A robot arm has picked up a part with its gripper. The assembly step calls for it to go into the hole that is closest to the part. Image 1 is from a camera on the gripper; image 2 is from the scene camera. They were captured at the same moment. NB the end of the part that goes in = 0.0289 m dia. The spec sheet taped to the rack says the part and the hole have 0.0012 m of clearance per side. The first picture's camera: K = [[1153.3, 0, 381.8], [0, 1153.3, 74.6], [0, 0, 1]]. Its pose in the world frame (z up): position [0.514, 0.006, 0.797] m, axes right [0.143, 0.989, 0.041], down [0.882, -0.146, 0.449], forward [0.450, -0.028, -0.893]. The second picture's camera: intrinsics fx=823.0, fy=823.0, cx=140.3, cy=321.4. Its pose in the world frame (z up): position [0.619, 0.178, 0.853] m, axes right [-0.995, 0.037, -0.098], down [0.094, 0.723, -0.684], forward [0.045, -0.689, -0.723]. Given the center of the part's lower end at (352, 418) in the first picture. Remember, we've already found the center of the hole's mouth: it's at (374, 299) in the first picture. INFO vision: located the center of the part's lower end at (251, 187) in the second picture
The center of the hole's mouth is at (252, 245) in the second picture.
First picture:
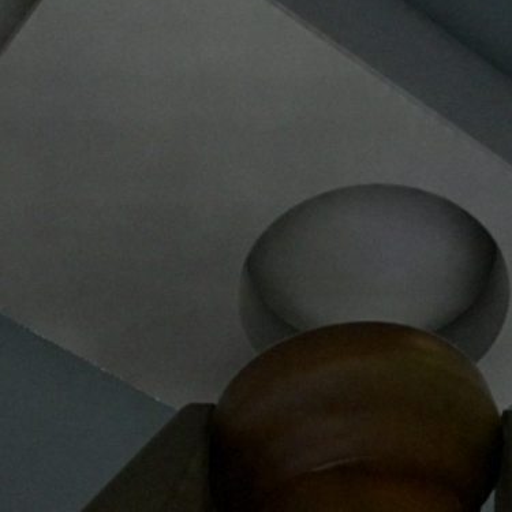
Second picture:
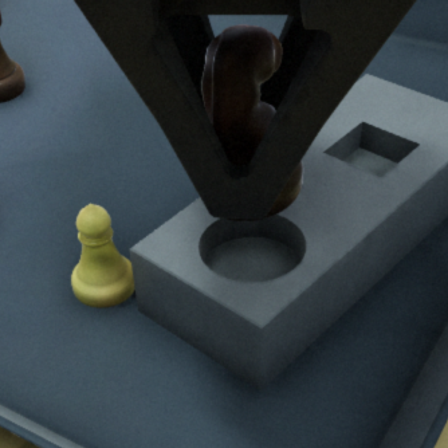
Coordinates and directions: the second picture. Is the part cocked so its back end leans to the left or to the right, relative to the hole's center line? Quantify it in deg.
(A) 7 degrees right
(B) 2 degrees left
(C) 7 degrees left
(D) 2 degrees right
C
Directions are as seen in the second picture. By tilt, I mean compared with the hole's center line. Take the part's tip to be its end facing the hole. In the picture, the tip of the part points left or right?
right
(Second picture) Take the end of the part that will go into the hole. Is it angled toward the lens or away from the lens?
Away from the lens
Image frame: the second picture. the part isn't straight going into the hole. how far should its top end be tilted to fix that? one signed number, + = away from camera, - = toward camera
+5°
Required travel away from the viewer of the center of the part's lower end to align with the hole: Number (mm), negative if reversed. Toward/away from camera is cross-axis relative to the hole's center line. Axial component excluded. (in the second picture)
-3
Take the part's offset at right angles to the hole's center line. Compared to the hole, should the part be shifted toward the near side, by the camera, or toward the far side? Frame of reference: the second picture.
Toward the near side, 3 mm.
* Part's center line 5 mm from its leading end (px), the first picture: (357, 459)
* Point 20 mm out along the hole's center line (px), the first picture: (381, 425)
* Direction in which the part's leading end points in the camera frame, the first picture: [-0.12, -0.55, 0.83]
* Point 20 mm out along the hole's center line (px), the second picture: (252, 190)
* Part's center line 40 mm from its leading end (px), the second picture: (232, 64)
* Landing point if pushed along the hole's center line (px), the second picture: (251, 238)
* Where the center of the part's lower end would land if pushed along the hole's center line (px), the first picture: (349, 300)
